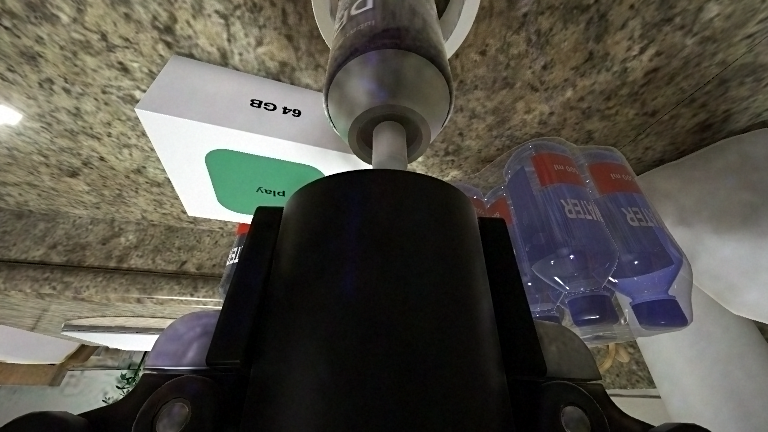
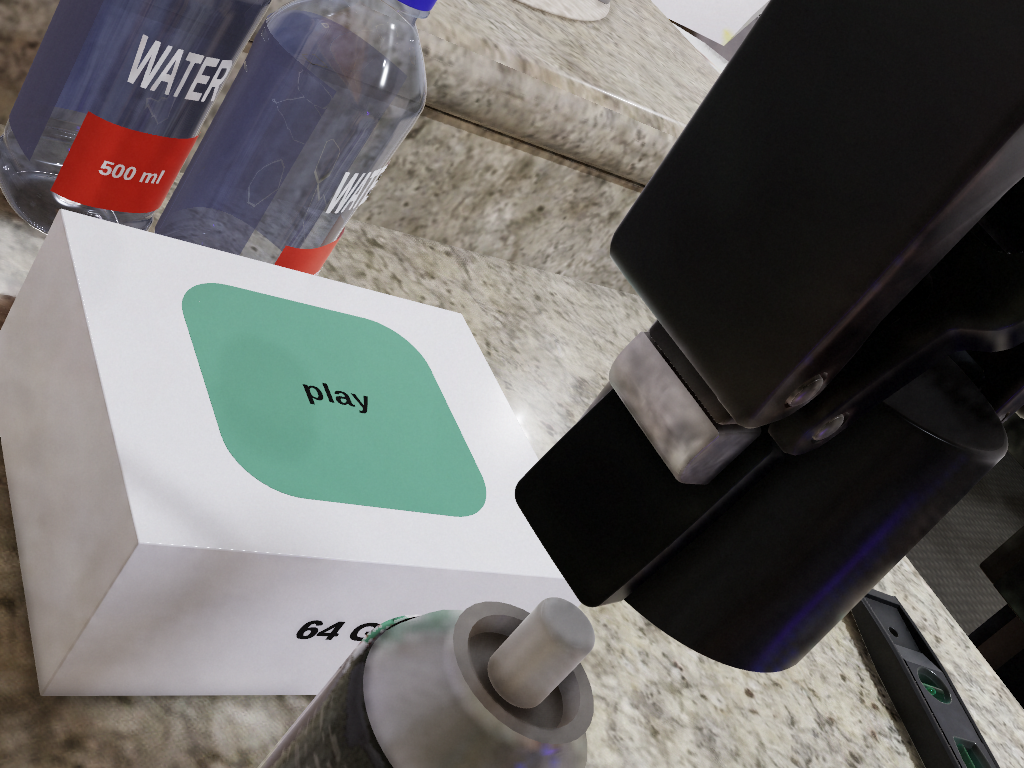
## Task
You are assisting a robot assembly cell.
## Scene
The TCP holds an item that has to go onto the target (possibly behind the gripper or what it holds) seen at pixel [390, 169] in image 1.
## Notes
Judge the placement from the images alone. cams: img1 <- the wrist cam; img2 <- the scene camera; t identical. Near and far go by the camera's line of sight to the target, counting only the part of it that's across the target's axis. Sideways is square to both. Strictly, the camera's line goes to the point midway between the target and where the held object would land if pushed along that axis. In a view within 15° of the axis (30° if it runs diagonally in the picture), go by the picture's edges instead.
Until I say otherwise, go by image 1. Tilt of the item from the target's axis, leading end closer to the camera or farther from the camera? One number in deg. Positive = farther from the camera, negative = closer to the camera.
-3

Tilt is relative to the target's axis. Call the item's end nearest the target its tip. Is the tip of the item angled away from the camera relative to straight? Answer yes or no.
no

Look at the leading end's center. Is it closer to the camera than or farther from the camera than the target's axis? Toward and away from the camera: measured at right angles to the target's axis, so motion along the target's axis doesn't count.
closer

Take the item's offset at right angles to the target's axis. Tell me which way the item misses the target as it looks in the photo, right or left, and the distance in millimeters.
Left, 3.3 millimeters

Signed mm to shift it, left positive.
-3.3 mm

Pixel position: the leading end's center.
(379, 226)

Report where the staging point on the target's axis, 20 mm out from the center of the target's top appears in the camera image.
(391, 220)

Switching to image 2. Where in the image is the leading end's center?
(680, 545)

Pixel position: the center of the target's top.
(570, 621)

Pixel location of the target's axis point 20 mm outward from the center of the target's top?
(639, 547)

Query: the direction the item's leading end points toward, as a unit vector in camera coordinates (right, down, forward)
[-0.52, 0.73, 0.43]

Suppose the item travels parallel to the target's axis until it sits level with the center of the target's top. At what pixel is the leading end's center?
(594, 635)

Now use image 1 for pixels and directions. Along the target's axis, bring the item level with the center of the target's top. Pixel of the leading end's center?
(380, 161)
